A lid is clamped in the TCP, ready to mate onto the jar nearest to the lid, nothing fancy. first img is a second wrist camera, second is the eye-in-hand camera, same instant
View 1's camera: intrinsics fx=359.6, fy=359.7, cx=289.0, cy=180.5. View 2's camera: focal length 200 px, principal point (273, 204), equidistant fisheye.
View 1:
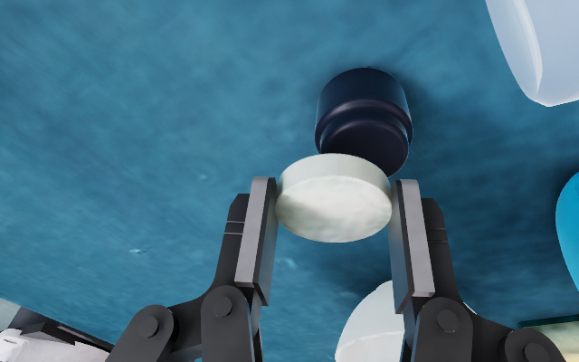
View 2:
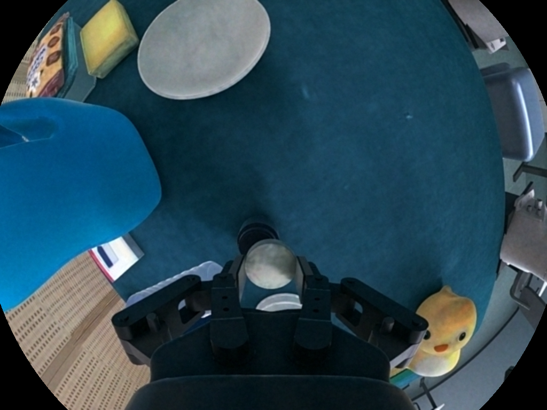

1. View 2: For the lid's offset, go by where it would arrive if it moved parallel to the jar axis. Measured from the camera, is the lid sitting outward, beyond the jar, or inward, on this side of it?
Outward
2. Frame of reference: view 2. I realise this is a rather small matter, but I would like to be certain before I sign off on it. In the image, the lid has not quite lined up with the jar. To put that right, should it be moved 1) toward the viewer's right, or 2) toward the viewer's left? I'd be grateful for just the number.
2
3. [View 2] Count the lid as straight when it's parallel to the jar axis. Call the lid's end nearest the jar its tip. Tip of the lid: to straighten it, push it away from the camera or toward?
Toward
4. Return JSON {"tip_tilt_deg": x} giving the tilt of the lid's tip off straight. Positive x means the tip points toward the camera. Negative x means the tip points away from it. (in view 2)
{"tip_tilt_deg": -4}
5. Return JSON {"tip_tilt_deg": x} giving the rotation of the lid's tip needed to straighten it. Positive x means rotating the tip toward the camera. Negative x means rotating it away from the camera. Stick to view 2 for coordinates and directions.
{"tip_tilt_deg": 4}
